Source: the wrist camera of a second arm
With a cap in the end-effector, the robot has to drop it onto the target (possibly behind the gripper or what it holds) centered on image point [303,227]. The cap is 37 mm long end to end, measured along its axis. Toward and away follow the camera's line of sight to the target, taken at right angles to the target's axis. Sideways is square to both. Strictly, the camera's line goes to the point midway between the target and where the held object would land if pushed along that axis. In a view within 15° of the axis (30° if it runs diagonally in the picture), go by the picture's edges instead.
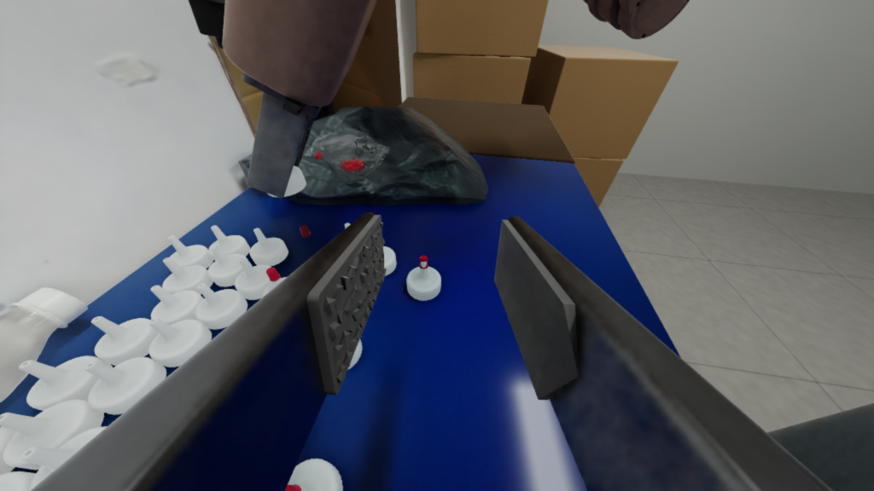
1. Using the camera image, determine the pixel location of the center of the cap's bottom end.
(286,187)

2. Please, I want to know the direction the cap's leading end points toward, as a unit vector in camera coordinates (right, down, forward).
[0.00, 0.71, 0.70]

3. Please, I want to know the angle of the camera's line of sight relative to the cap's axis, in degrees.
63

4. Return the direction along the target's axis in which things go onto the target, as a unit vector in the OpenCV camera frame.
[-0.02, 0.74, 0.67]

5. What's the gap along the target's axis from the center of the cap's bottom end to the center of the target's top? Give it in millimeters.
41.6 mm

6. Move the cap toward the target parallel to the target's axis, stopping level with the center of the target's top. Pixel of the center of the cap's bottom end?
(302,223)

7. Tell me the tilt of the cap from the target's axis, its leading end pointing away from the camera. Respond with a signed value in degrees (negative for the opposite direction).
1

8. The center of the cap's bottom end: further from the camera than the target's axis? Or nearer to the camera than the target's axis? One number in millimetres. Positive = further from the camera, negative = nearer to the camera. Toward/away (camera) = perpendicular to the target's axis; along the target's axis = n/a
6.1

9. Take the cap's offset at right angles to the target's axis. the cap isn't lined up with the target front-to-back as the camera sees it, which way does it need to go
forward, toward the camera
